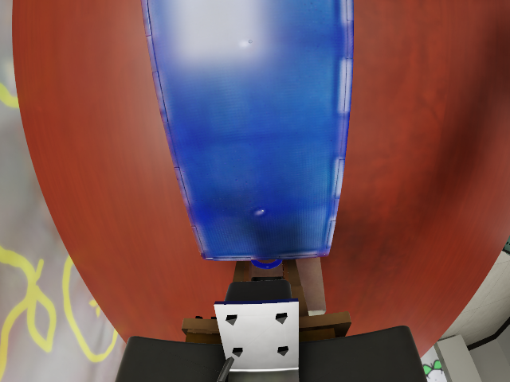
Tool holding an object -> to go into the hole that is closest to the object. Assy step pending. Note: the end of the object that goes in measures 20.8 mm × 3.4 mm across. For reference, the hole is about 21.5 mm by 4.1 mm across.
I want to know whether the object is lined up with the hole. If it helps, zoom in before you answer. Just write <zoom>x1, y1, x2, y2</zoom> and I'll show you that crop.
<zoom>210, 180, 350, 320</zoom>
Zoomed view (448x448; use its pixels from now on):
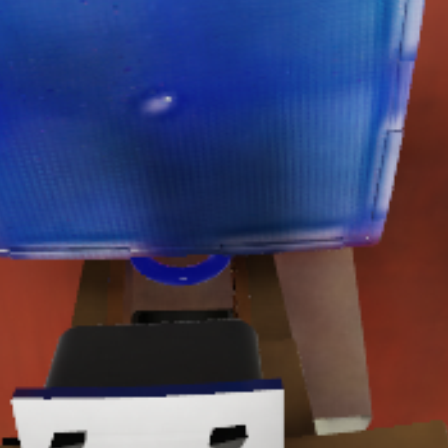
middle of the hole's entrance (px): [185, 319]
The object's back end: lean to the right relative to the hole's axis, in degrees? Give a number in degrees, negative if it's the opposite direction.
1
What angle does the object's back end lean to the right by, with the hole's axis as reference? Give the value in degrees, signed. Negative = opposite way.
1
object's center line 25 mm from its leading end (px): [177, 203]
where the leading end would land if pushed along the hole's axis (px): [184, 312]
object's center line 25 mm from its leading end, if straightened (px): [177, 222]
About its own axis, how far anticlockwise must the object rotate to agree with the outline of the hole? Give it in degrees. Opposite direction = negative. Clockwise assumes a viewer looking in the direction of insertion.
-1
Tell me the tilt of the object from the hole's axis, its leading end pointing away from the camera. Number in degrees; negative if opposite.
-10
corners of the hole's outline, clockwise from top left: [138, 311], [232, 309], [233, 326], [137, 328]
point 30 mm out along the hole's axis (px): [180, 258]
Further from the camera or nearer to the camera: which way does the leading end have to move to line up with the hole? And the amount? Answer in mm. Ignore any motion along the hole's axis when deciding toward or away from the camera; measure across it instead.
2 mm nearer
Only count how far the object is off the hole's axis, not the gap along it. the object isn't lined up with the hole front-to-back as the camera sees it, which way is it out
back, away from the camera
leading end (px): [182, 281]
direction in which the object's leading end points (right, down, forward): [0.07, 0.81, 0.58]
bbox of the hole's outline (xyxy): [137, 309, 233, 328]
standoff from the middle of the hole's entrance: 16 mm
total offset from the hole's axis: 2 mm
